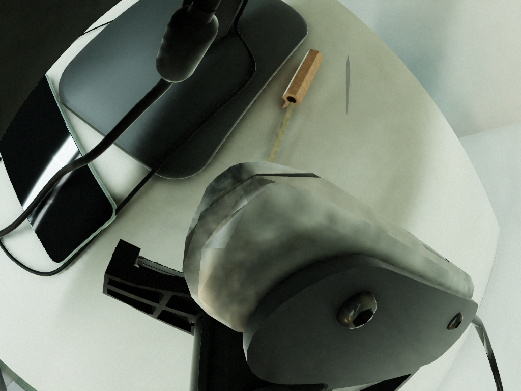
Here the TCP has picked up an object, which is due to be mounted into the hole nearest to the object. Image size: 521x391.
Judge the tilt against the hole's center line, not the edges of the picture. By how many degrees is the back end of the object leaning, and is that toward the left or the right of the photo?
6°, toward the right.
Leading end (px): (291, 103)
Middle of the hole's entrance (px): (291, 99)
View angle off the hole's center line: 55°
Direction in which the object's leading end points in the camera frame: [0.35, -0.93, 0.11]
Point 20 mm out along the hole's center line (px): (282, 117)
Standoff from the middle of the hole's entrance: 2.7 mm
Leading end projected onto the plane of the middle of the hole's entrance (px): (293, 100)
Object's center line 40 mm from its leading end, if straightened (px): (271, 142)
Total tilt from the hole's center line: 7°
